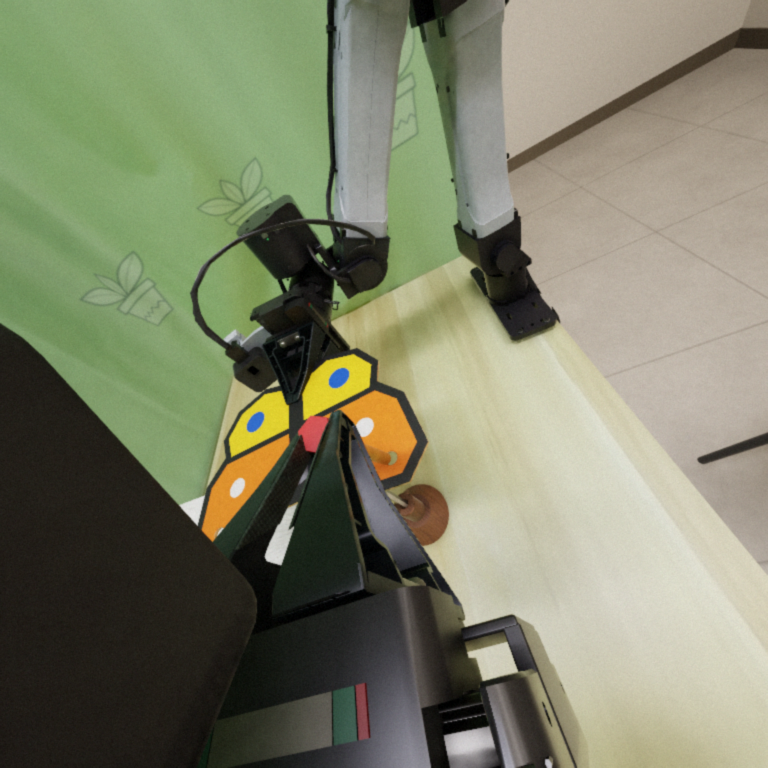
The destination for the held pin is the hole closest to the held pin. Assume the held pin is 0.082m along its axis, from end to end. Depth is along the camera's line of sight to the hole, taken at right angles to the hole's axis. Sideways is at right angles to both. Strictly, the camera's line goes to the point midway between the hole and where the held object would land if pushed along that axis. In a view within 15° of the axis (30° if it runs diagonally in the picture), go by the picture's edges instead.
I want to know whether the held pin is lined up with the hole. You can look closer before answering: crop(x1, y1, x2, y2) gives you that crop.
crop(320, 420, 420, 520)
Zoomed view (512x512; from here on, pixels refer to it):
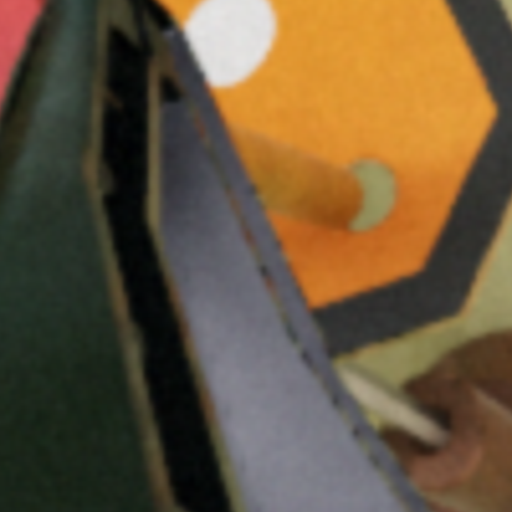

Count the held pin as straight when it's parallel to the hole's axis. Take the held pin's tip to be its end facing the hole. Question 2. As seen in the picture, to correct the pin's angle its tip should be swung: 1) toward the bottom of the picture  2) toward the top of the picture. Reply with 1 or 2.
1

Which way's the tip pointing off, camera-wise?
Away from the camera.

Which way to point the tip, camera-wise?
Toward the camera.

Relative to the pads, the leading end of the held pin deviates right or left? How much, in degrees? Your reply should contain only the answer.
0°

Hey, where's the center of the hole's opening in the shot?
[360, 193]

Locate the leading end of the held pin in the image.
[338, 199]

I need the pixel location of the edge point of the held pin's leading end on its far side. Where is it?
[315, 182]

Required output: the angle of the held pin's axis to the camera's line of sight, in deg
23

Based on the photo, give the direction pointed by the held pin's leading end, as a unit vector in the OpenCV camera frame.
[0.37, 0.36, 0.86]

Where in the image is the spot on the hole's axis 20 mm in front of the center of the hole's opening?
[293, 140]

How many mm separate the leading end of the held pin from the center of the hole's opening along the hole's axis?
3.8 mm

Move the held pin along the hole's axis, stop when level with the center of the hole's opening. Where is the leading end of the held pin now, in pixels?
[350, 208]

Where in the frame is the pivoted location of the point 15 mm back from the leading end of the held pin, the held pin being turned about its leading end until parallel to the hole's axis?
[287, 159]
